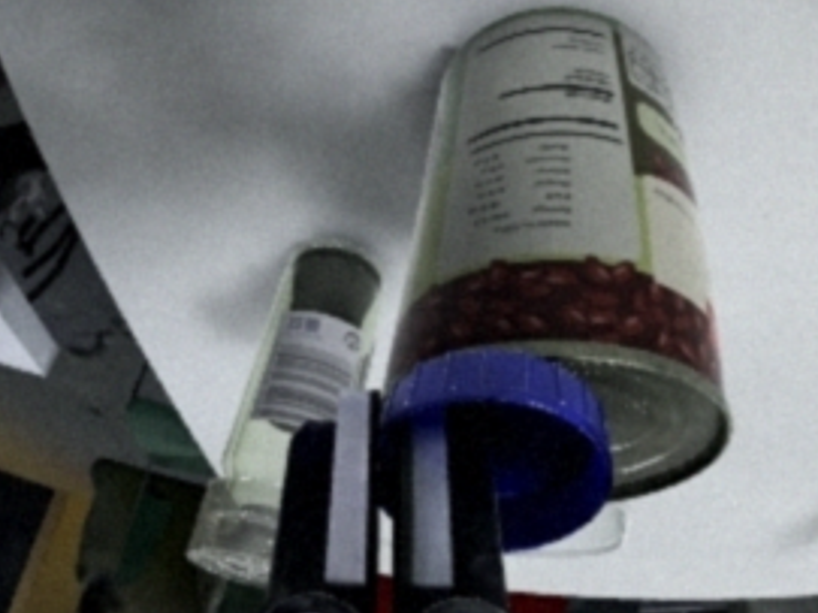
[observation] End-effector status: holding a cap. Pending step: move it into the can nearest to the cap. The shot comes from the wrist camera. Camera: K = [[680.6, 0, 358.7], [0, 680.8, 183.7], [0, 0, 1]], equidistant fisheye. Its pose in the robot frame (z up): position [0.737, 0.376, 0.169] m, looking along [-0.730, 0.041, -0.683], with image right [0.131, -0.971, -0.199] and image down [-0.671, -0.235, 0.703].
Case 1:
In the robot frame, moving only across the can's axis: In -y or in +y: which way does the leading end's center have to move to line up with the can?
-y

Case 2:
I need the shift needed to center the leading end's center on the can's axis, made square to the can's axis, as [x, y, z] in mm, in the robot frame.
[-20.4, -18.1, 0.0]

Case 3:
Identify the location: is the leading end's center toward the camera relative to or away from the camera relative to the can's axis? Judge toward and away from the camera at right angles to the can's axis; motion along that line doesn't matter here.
toward

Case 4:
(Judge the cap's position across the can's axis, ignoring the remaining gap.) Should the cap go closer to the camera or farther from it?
Farther

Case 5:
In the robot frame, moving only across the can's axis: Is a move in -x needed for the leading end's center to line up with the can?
yes

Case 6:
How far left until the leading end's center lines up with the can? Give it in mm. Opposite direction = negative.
-11

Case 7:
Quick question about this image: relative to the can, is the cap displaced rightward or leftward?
It's displaced leftward.

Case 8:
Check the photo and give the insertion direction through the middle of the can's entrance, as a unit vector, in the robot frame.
[0.00, 0.00, -1.00]

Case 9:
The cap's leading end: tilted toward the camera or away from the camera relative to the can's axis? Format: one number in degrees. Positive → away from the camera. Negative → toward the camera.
+19.1

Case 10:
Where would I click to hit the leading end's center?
(492, 432)

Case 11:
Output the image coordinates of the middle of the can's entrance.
(550, 448)

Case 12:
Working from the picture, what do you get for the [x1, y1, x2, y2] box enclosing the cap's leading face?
[380, 344, 606, 501]

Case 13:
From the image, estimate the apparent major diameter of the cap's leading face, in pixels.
227 px

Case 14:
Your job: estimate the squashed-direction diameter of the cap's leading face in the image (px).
156 px

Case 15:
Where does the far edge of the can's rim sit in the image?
(540, 504)

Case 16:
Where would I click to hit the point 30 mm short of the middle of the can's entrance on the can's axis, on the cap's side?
(538, 589)

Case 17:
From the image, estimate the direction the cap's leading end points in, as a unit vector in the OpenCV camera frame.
[0.22, -0.43, 0.87]

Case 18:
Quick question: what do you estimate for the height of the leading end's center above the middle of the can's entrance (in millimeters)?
8 mm

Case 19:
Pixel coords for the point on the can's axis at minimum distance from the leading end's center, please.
(547, 485)

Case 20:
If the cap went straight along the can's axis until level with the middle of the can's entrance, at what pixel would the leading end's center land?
(496, 390)
